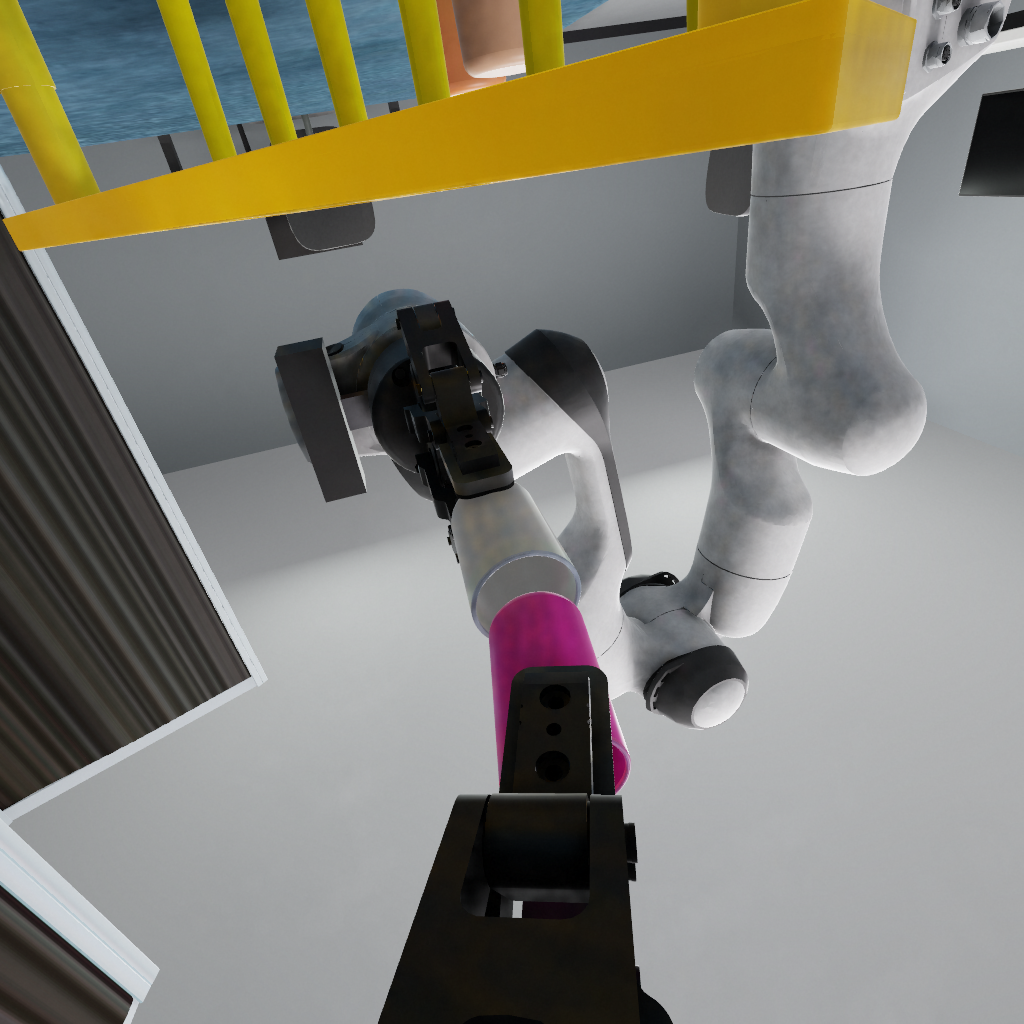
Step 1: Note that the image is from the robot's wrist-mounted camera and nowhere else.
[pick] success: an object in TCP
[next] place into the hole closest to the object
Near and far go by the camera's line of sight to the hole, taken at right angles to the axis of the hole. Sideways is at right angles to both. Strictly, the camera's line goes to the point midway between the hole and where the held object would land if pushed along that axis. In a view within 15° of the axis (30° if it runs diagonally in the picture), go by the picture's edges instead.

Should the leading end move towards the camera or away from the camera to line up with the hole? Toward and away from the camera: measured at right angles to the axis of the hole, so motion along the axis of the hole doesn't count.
Towards
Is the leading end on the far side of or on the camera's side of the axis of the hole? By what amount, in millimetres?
Far side, 6.6 mm
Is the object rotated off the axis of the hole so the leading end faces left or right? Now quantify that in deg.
Right, 7°
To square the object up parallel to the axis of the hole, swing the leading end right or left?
Left
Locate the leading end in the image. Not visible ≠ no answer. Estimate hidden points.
[534, 622]
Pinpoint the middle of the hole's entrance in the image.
[527, 600]
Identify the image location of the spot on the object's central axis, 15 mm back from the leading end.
[544, 657]
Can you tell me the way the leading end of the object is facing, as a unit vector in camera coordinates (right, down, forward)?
[-0.15, -0.51, 0.85]
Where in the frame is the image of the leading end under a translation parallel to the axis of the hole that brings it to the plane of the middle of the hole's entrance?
[531, 616]
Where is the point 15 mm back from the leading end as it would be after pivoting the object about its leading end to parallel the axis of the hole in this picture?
[549, 655]
